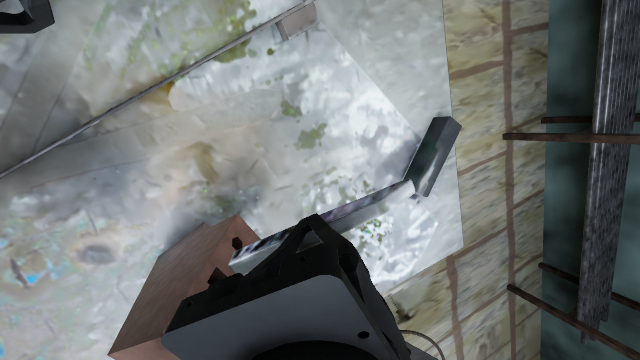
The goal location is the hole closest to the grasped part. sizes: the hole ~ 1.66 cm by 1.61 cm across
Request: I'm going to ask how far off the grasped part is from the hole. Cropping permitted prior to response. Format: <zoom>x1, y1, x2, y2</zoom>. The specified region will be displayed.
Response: <zoom>150, 200, 280, 330</zoom>
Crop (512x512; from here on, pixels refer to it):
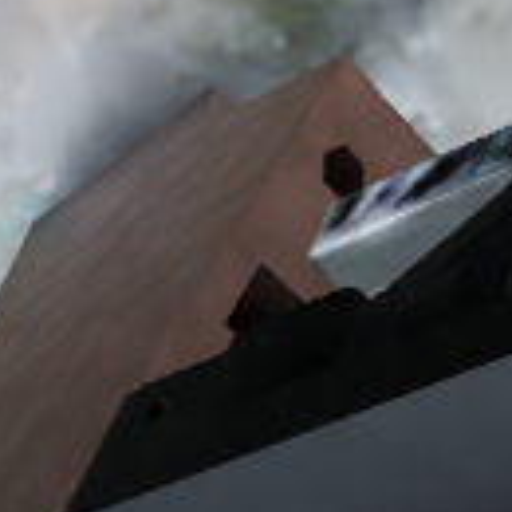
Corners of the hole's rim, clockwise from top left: [260, 261], [308, 305], [276, 369], [224, 324]
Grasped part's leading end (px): [338, 252]
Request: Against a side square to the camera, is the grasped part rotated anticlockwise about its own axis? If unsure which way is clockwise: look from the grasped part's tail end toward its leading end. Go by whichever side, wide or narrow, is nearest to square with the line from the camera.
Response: Yes
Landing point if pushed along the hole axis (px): [226, 300]
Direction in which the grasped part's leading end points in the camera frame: [-0.89, 0.42, 0.19]
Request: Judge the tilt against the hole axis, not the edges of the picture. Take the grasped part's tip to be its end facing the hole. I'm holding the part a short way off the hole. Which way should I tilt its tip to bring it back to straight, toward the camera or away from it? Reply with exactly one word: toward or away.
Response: away
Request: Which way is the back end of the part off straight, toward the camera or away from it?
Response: Away from the camera, by 7.9°.
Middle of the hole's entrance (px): [268, 314]
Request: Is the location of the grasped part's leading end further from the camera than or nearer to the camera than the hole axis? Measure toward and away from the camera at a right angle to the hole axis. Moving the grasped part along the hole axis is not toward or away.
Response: Nearer
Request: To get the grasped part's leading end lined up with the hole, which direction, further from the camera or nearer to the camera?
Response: Further
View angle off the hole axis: 42.8 degrees
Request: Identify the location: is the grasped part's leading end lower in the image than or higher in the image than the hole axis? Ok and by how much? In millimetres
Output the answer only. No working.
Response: Higher, 6 mm
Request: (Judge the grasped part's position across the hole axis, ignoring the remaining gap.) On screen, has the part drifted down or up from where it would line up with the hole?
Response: Up
